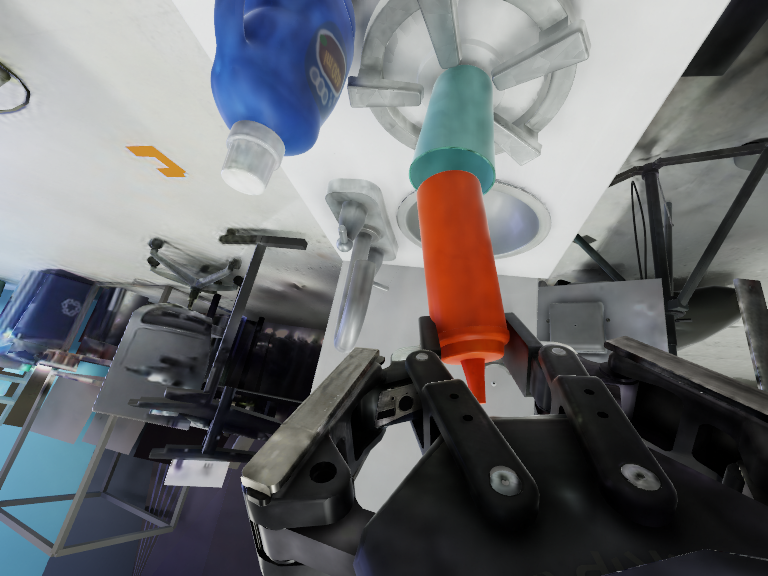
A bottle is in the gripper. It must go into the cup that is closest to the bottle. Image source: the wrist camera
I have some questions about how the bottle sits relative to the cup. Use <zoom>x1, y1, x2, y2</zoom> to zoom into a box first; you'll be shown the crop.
<zoom>240, 50, 620, 430</zoom>
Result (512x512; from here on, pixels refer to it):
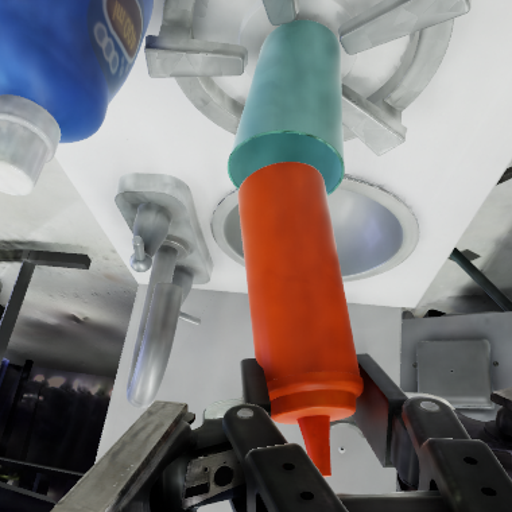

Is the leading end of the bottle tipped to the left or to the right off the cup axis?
Left

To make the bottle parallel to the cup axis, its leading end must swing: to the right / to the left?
Right

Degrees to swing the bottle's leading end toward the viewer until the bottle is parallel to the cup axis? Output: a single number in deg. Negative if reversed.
3

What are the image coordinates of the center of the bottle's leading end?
(280, 190)

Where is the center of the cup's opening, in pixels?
(284, 172)

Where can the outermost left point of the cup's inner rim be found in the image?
(229, 167)

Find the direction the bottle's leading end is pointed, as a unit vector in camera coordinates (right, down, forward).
[-0.04, -0.92, 0.40]

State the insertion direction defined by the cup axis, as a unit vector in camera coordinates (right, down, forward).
[0.18, -0.93, 0.33]

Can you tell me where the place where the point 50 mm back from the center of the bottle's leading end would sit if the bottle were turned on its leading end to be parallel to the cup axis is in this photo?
(264, 301)

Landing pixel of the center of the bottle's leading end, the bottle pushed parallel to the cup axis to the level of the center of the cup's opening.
(283, 168)

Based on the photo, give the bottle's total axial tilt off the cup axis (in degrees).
13°
